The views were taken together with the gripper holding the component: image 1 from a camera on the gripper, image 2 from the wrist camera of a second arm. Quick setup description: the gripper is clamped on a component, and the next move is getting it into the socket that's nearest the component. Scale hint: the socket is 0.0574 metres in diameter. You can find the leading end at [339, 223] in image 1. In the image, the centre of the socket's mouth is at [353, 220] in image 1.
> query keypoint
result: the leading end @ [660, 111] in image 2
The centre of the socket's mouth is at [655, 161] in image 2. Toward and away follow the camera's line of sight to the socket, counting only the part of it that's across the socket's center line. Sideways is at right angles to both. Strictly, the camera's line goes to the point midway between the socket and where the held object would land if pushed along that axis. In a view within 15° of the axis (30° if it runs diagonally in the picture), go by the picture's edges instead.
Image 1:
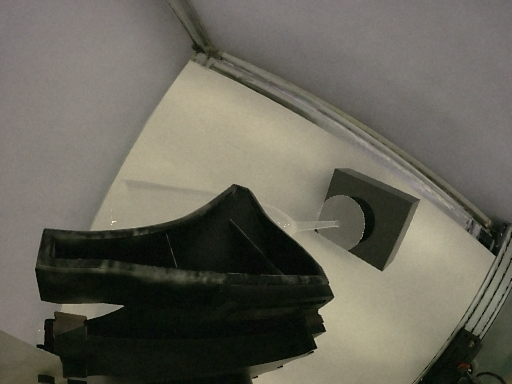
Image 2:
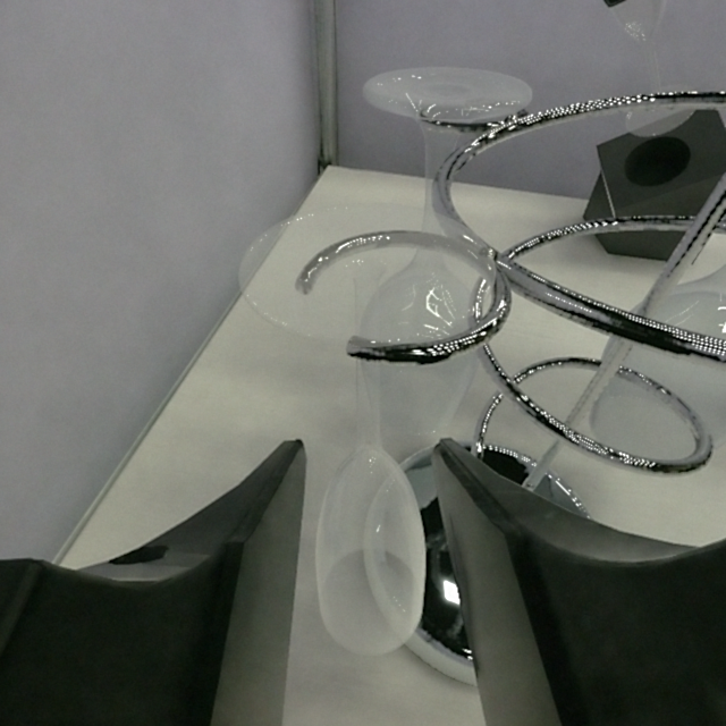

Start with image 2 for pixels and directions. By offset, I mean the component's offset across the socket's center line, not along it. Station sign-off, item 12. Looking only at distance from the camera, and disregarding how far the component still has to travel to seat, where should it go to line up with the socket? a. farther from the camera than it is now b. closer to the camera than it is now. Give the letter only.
b
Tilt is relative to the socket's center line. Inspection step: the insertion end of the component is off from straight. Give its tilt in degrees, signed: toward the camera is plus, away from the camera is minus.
5.0°
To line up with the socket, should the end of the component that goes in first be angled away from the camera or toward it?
away
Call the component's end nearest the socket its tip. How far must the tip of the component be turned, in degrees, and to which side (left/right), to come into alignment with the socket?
5.6 degrees, left
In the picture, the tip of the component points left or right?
right
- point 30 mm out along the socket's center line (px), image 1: [341, 224]
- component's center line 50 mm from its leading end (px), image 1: [311, 225]
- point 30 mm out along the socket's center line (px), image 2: [654, 141]
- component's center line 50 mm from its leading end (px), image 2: [652, 66]
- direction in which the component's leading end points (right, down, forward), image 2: [0.60, 0.38, 0.71]
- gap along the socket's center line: 54.5 mm
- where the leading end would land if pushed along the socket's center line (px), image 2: [661, 150]
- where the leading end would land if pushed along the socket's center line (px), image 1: [361, 215]
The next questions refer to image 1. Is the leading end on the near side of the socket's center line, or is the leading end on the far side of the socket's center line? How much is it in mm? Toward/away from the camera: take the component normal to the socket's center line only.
near side, 12.5 mm
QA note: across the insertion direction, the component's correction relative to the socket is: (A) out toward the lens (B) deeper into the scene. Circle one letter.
B
